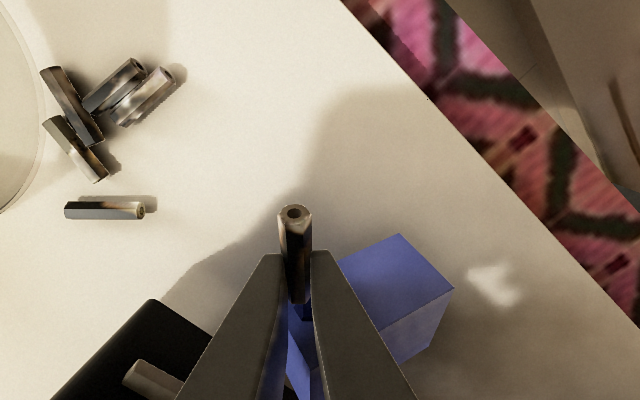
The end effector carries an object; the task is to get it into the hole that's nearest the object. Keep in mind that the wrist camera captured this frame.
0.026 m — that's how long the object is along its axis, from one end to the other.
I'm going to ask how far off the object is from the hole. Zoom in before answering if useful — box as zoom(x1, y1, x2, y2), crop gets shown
zoom(210, 180, 380, 350)
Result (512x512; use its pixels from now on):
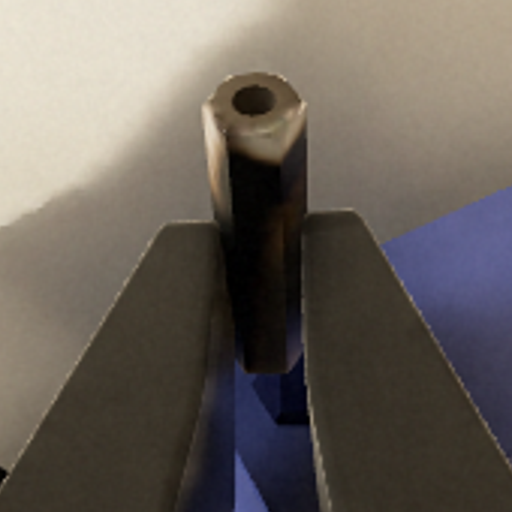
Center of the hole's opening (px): (304, 383)
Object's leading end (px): (267, 345)
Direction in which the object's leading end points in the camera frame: [-0.01, 0.75, 0.66]
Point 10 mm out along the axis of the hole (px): (304, 306)

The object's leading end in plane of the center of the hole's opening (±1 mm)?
No
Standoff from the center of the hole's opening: 3 mm
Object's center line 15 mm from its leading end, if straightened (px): (262, 218)
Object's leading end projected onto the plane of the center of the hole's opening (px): (268, 365)

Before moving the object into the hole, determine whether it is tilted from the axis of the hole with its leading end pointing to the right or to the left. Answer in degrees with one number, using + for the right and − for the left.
0

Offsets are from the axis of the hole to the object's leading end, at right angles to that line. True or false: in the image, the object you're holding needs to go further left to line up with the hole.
False

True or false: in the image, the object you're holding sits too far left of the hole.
True
